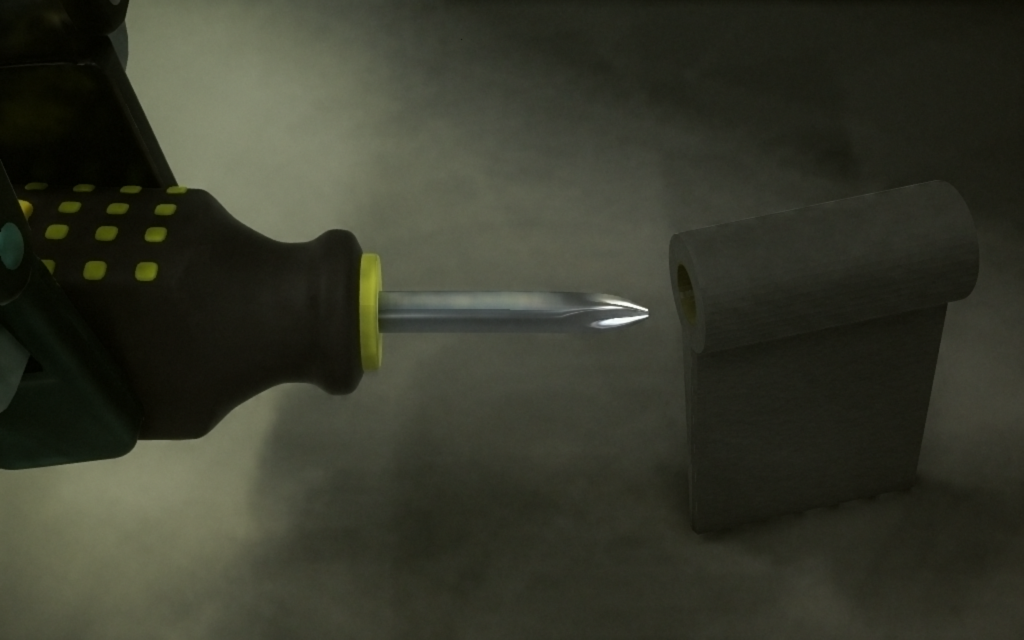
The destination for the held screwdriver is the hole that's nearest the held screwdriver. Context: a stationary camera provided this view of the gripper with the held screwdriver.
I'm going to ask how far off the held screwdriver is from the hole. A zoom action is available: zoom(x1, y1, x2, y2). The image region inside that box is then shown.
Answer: zoom(450, 200, 790, 540)
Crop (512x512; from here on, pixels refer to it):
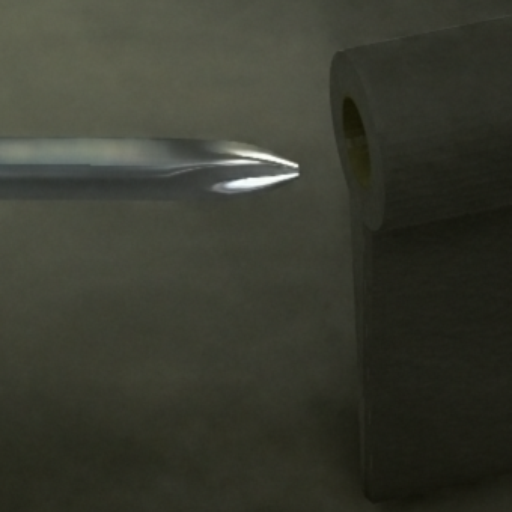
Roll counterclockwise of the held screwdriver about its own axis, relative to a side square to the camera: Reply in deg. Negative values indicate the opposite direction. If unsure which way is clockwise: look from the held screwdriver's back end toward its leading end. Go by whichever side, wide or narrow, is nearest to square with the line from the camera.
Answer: -27
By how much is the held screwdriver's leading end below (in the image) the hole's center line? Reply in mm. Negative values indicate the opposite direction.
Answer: 1.7
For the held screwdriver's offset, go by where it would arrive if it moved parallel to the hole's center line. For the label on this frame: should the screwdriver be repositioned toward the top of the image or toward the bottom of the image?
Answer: Top
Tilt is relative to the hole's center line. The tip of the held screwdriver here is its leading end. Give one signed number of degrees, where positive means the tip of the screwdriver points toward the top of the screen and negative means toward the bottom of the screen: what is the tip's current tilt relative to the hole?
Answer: -12
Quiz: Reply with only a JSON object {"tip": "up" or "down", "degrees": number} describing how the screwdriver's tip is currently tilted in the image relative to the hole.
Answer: {"tip": "down", "degrees": 12}
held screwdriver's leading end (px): (298, 171)
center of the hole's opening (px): (356, 141)
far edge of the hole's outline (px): (346, 143)
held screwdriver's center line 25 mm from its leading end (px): (39, 169)
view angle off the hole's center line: 77 degrees
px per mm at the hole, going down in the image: 10.3
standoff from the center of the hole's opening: 6.1 mm
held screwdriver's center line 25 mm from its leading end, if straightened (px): (44, 223)
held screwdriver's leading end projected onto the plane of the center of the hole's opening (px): (358, 158)
